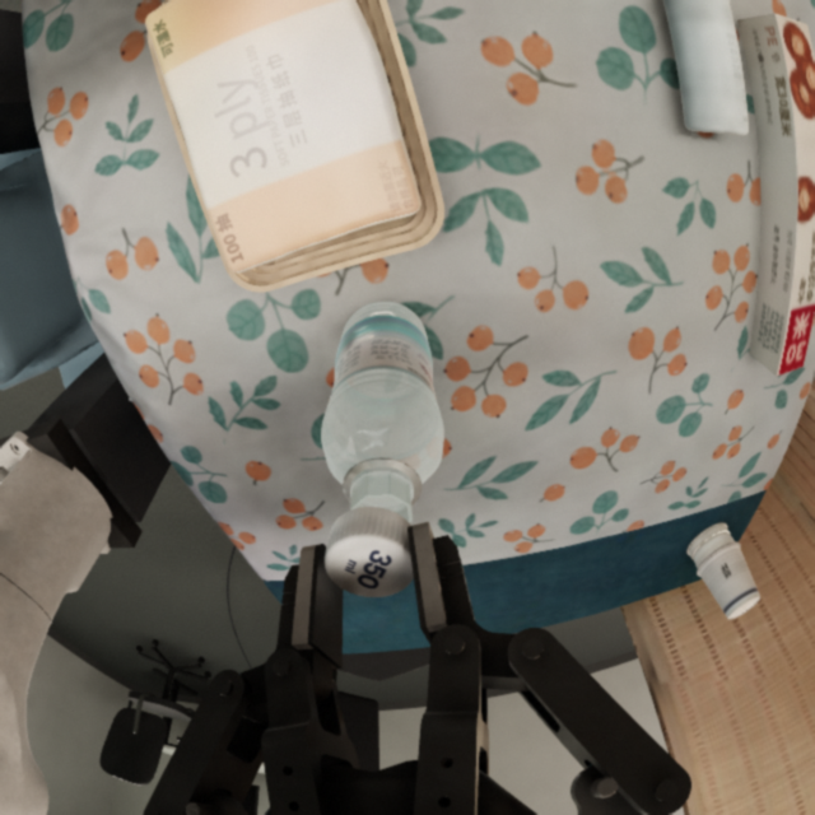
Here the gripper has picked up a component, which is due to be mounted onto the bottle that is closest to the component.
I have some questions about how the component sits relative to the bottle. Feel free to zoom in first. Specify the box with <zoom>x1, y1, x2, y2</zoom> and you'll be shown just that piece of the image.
<zoom>300, 450, 480, 630</zoom>
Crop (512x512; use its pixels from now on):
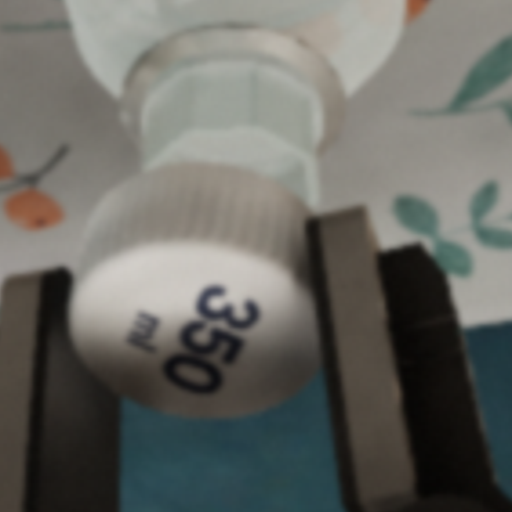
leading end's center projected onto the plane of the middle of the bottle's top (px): (209, 153)
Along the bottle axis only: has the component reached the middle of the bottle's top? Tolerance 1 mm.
no
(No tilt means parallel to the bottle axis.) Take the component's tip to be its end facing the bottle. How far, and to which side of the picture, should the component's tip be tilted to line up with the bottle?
4° to the left
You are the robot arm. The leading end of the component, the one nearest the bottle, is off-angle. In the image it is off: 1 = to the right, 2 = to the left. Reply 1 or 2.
1
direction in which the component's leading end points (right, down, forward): [0.01, -0.41, 0.91]
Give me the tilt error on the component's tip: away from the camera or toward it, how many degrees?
Away from the camera, 10°
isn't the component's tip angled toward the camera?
no
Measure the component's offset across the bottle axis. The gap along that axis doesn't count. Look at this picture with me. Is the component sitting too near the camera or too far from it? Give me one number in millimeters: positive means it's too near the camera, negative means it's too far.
+6.5 mm
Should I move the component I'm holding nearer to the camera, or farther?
I should move it farther.
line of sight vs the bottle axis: 49°
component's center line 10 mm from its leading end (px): (200, 313)
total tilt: 10°
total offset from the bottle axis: 7.2 mm
